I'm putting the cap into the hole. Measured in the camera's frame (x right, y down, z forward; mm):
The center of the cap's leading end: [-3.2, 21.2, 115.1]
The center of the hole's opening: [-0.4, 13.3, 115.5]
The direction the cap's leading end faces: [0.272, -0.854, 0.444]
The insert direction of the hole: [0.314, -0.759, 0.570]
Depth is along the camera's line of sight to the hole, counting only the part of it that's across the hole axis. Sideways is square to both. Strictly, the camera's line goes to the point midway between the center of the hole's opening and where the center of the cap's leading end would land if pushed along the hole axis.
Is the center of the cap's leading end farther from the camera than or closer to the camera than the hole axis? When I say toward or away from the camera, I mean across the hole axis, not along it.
Farther

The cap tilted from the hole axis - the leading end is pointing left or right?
Left

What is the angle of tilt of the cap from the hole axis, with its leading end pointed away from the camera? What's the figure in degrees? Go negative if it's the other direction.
-9
